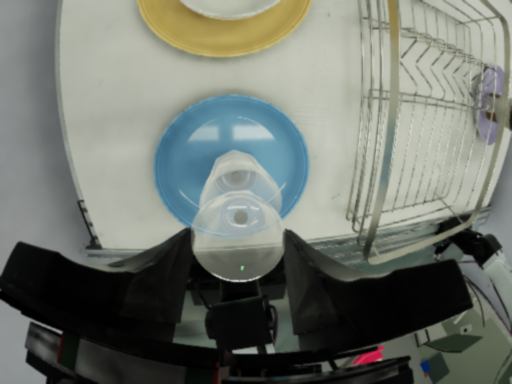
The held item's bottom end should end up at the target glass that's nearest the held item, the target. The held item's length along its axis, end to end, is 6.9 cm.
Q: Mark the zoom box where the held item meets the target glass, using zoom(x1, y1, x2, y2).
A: zoom(150, 160, 320, 330)
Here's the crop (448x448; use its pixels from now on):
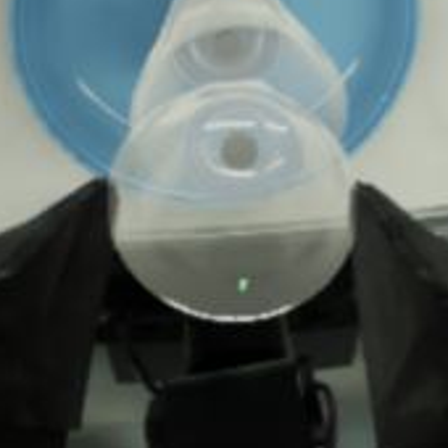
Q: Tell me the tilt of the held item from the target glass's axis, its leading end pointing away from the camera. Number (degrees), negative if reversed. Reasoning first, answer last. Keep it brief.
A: If it were straight, the held item would be seen about 34° from end-on
It's seen about 15° from end-on
Its rear end leans 34 - 15 = 19° closer to the camera, so its leading end points farther from the camera
Answer: 19
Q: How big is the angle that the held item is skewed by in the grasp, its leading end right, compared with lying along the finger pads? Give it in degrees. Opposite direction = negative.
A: 0
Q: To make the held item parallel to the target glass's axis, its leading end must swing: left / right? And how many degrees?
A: 4 degrees left
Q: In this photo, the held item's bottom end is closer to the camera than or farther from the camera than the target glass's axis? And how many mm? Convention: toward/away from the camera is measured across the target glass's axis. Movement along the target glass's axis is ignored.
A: 0.4 mm farther
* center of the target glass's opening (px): [240, 123]
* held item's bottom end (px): [241, 141]
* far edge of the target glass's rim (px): [254, 202]
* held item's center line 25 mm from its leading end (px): [238, 161]
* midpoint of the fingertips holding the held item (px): [231, 175]
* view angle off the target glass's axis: 33 degrees
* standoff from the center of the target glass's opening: 11.2 mm
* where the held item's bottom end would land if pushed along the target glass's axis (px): [238, 124]
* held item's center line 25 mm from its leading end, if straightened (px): [248, 184]
